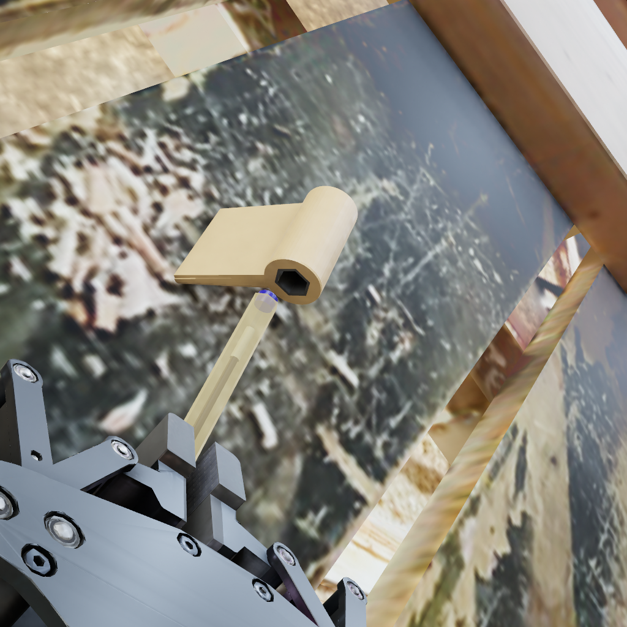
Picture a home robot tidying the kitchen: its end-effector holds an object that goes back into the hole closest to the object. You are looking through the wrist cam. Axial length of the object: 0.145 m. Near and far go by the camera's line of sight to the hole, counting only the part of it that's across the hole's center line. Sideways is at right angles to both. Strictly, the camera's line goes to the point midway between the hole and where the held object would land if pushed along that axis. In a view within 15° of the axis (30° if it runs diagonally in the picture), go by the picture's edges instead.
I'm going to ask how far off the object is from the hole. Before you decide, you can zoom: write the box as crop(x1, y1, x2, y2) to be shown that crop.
crop(180, 250, 330, 400)
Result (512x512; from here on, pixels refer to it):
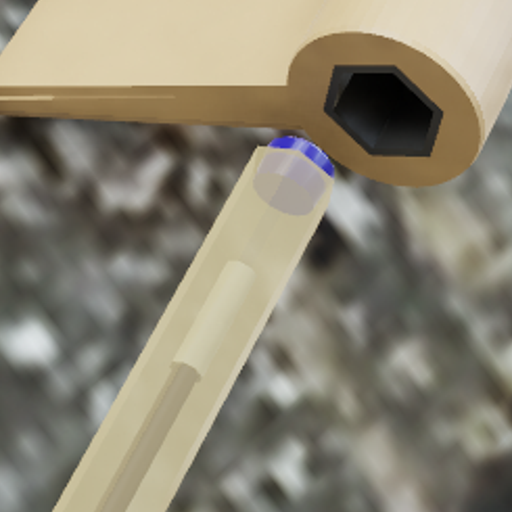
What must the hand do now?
Tilt the object's rear end 8 deg toward the camera, pivoting on its leading end. Shift the object 3.9 mm right and 1.9 mm toward the camera. Then guide it straight in.
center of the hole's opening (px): (382, 111)
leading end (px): (303, 157)
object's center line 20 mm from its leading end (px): (197, 351)
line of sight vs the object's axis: 58 deg
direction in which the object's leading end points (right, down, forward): [0.37, -0.76, 0.53]
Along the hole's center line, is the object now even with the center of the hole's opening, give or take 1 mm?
no
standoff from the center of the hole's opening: 6.8 mm
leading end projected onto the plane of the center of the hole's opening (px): (334, 102)
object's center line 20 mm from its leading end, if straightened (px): (205, 334)
